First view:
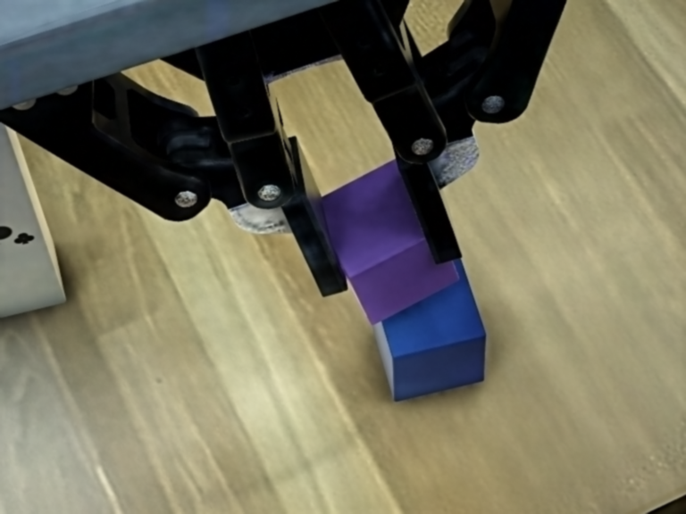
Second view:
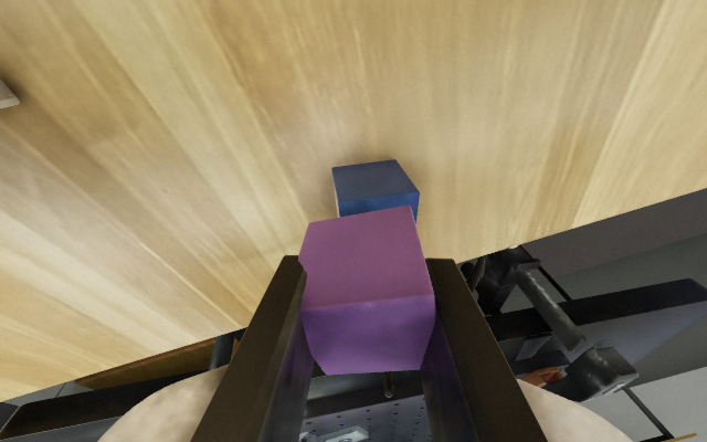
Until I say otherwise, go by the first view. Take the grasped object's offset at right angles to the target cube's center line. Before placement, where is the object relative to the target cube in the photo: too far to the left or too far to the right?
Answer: It's too far to the left.
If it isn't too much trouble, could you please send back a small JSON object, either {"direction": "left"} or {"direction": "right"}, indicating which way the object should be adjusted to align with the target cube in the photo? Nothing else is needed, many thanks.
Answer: {"direction": "right"}
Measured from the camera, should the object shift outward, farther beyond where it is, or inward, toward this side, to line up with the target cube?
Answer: Inward
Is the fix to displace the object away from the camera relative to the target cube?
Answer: No
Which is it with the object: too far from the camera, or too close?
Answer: Too far from the camera, 4 mm.
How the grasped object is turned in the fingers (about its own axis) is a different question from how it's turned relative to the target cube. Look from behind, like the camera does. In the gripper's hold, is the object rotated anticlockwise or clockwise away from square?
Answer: It's rotated anticlockwise by 13 degrees.
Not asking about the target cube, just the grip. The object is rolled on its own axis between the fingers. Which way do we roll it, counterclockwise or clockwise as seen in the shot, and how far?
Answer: Clockwise, 13°
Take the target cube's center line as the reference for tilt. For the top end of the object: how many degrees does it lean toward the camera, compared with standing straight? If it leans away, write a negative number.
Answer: +2°
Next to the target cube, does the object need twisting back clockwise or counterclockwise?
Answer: clockwise
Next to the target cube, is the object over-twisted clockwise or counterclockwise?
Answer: counterclockwise
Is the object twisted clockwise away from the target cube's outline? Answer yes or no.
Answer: No
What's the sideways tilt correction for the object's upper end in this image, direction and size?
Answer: Right, 11°
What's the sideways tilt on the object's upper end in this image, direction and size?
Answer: Left, 11°
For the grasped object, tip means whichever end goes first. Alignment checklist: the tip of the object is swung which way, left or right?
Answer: right
